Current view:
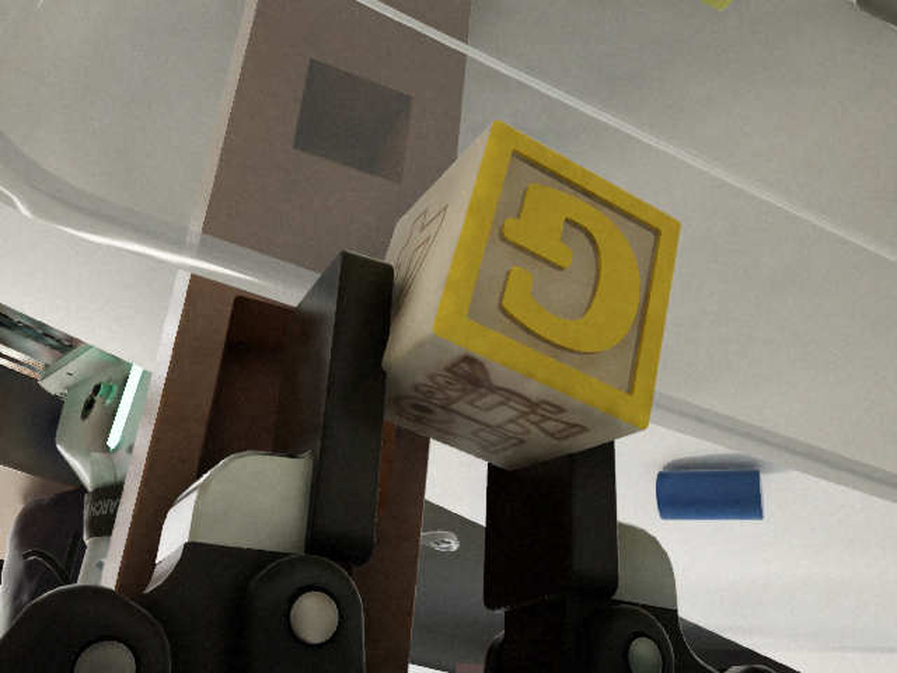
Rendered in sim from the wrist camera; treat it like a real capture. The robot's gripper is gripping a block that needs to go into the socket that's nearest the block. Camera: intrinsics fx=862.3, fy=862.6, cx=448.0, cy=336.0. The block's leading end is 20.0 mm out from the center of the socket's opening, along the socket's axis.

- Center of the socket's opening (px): (309, 404)
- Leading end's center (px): (454, 346)
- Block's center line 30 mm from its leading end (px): (570, 272)
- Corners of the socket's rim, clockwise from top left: (235, 293), (406, 340), (385, 517), (194, 480)
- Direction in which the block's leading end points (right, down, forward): [-0.44, 0.29, 0.85]
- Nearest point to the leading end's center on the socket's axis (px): (352, 360)
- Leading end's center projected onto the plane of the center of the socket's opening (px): (402, 389)
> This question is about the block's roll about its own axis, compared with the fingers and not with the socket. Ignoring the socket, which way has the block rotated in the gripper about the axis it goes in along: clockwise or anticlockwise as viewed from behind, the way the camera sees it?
clockwise
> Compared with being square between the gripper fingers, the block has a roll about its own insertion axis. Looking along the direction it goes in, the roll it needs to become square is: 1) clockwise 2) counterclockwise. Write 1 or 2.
2
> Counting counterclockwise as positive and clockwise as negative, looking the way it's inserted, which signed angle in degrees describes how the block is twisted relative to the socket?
-9°
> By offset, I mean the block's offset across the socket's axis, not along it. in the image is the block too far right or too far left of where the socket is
too far right
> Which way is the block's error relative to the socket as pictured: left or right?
Right
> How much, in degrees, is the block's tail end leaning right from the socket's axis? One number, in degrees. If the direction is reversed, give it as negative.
1
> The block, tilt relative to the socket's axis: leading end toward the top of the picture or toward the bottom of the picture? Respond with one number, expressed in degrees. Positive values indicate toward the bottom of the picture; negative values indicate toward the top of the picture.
-4
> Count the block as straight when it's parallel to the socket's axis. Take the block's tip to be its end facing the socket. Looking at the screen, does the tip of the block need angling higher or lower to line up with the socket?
Lower
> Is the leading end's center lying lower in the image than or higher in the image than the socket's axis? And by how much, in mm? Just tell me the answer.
Higher, 5 mm
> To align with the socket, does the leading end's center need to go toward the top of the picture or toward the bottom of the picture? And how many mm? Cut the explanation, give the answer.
Down, 5 mm
